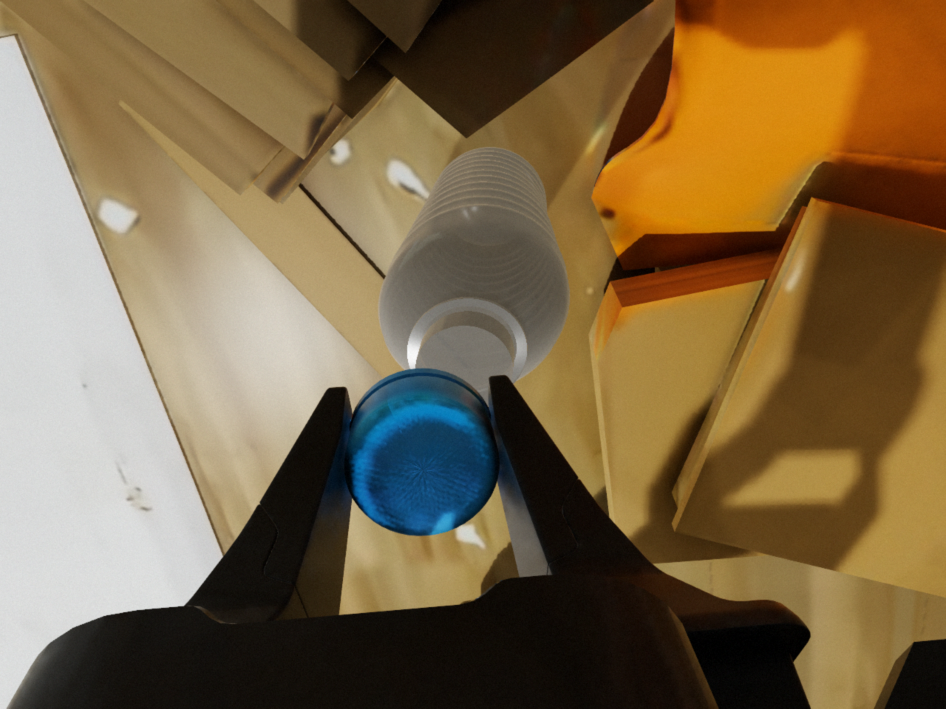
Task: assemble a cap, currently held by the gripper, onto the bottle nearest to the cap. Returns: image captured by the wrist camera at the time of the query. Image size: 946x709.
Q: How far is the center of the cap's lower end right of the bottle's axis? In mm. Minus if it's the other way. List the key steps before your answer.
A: Leading end at [422, 437], bottle at [464, 369]
Gap along the axis ≈ 38.9 mm
Pushed straight on, it lands at [432, 358]
Its miss has a component of 32.7 px left
Scale that way ≈ 3.75 px/mm
Offset = 32.7 / 3.75 = 8.7 mm
Final answer: -8.7
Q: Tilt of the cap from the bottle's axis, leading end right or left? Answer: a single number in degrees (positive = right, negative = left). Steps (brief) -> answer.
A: Leading end at [422, 437]
10 mm back along its center line: [423, 457]
If it were straight, that would be at [418, 463]
The difference has a component of 3.6 px right
At about 4.86 px/mm, that's 3.6 / 4.86 = 0.7 mm
Its back end leans asin(0.7 / 10) = 4° that way, so its leading end points left
Final answer: -4
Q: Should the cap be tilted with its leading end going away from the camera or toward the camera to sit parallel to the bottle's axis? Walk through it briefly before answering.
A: Leading end at [422, 437]
10 mm back along its center line: [423, 457]
If it were straight, that would be at [418, 463]
The difference has a component of 6.5 px toward the camera
At about 4.04 px/mm, that's 6.5 / 4.04 = 1.6 mm
Its back end leans asin(1.6 / 10) = 9° that way, so its leading end points away from the camera
Final answer: Toward
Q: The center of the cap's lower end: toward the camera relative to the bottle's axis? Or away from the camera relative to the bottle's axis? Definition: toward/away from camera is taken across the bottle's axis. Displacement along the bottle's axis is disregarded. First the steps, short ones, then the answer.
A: Leading end at [422, 437], bottle at [464, 369]
Gap along the axis ≈ 38.9 mm
Pushed straight on, it lands at [432, 358]
Its miss has a component of 8.6 px toward the camera
Scale that way ≈ 3.34 px/mm
Offset = 8.6 / 3.34 = 2.6 mm
Final answer: Toward
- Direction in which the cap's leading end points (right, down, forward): [-0.08, -0.29, 0.95]
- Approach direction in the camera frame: [0.01, -0.44, 0.90]
